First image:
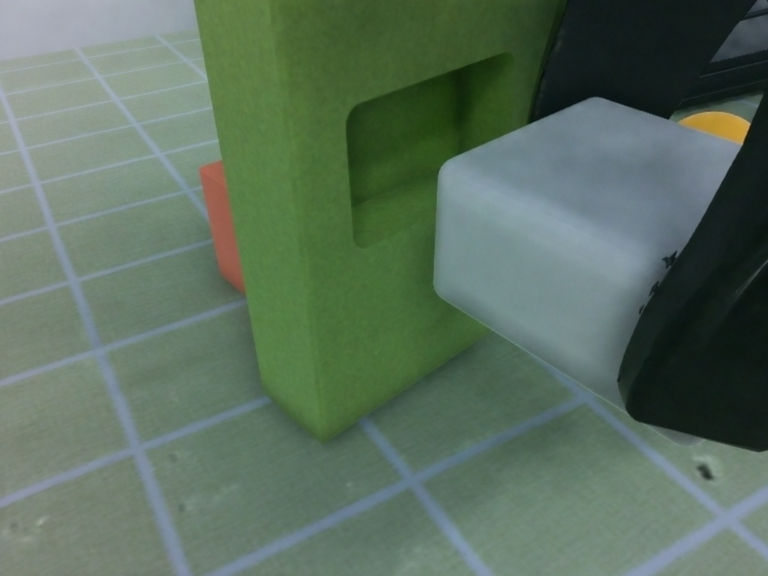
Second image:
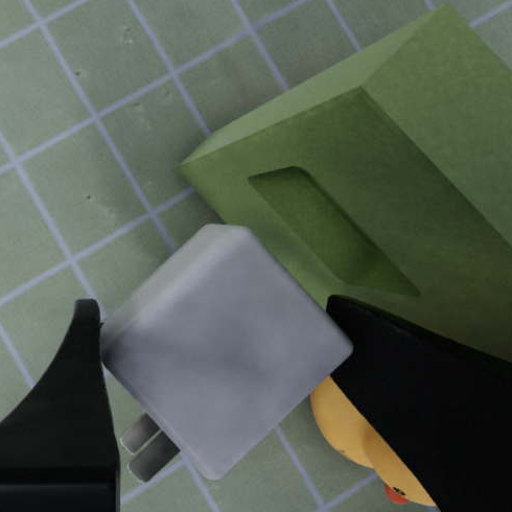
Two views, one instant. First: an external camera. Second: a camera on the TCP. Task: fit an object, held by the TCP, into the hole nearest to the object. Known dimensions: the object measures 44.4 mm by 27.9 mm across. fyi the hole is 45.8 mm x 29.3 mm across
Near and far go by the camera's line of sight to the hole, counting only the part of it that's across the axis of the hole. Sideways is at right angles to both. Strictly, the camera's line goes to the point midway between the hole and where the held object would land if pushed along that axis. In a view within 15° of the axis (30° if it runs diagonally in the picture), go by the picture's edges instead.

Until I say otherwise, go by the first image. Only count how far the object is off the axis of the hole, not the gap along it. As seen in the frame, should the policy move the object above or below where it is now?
Above

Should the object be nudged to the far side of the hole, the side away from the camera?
No

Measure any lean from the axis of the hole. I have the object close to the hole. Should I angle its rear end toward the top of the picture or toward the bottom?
Top

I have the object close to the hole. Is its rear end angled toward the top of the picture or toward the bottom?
Bottom
